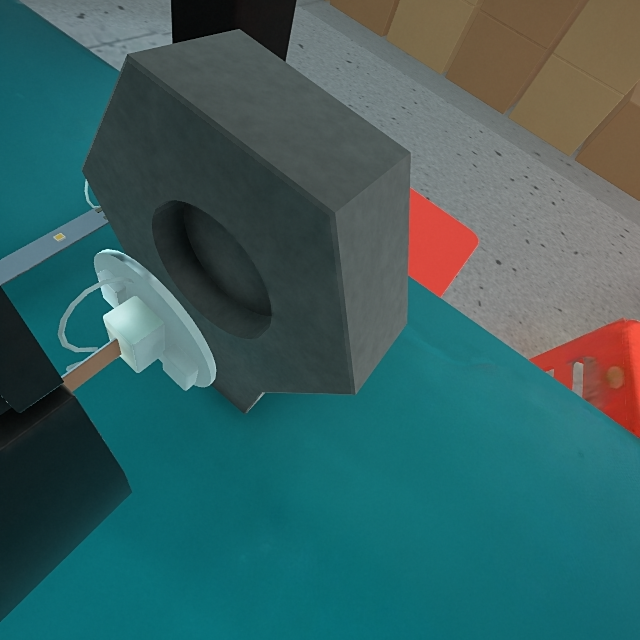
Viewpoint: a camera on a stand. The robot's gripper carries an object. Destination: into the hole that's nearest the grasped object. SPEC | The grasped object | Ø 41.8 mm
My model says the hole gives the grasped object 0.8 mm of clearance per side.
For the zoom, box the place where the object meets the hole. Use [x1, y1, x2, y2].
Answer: [30, 80, 400, 450]
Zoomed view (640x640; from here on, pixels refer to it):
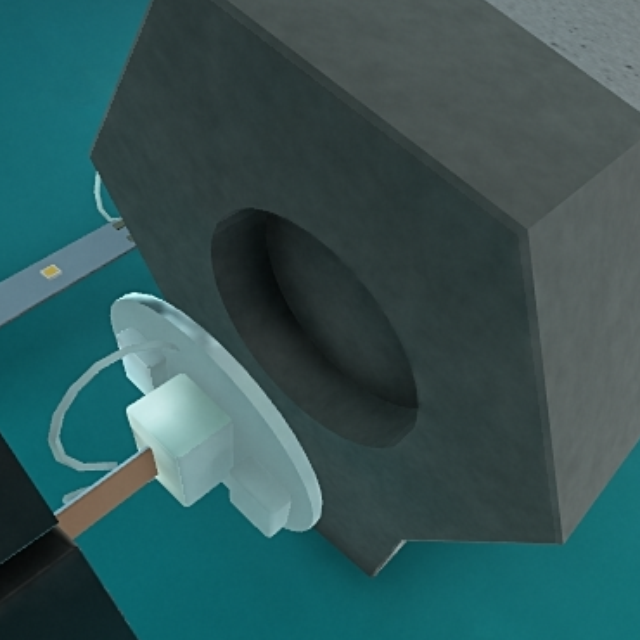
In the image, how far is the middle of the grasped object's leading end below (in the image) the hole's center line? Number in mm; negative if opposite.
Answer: 1
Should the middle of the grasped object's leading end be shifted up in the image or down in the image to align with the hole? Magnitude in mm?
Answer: up, 1 mm
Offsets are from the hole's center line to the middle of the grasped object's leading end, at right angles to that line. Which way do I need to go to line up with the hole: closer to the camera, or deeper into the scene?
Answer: Closer to the camera.
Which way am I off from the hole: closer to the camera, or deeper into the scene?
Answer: Deeper into the scene.
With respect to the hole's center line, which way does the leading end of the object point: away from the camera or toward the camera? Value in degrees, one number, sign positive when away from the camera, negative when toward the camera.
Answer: -3
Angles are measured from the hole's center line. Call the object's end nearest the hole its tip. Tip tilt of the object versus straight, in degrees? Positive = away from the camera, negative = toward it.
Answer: -3°
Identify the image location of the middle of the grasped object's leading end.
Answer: [223, 416]
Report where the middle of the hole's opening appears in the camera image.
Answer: [310, 340]
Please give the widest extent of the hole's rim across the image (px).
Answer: 286 px
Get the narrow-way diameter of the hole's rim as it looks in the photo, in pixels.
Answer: 132 px
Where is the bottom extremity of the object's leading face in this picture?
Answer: [312, 522]
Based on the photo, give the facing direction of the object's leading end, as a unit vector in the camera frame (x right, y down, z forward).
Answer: [0.60, -0.59, 0.54]
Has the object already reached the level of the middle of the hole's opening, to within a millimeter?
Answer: no
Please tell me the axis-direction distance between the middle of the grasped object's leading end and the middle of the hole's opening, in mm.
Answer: 17 mm
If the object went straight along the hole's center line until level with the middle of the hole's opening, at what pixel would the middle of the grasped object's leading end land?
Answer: [306, 354]
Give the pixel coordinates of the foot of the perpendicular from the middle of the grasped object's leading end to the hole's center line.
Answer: [224, 402]
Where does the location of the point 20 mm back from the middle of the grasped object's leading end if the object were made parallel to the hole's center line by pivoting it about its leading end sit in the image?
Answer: [101, 506]
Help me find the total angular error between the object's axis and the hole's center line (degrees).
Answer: 3 deg
